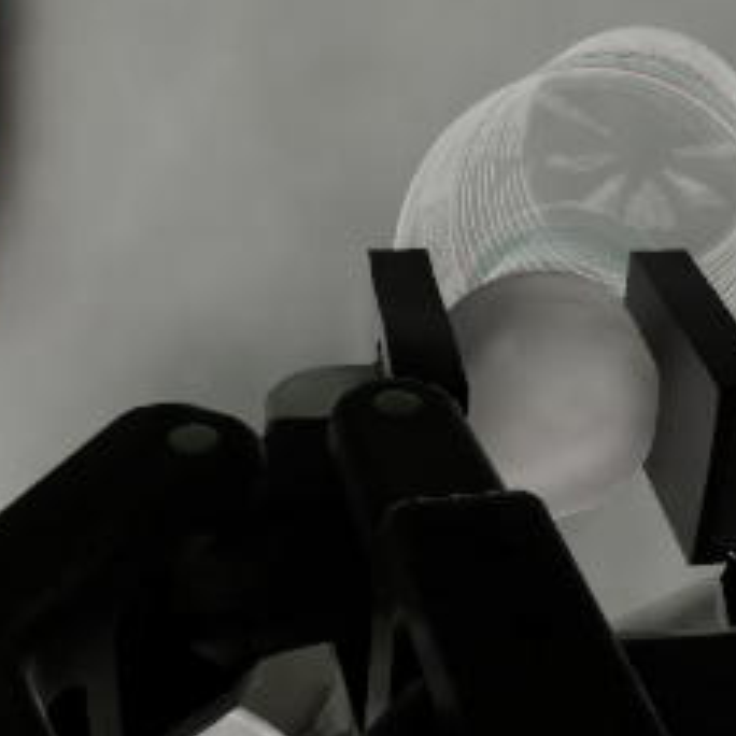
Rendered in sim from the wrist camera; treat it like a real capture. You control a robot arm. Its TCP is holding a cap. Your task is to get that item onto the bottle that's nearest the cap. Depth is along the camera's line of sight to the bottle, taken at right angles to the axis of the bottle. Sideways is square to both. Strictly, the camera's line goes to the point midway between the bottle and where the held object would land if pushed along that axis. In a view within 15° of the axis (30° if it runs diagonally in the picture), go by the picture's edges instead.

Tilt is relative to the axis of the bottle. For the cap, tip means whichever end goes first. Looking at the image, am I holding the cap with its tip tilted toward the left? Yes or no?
Yes
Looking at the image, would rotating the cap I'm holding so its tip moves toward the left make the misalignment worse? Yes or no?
Yes
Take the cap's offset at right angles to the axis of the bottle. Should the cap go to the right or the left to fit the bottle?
It should go to the right.
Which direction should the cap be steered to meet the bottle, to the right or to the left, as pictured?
It should be steered to the right.
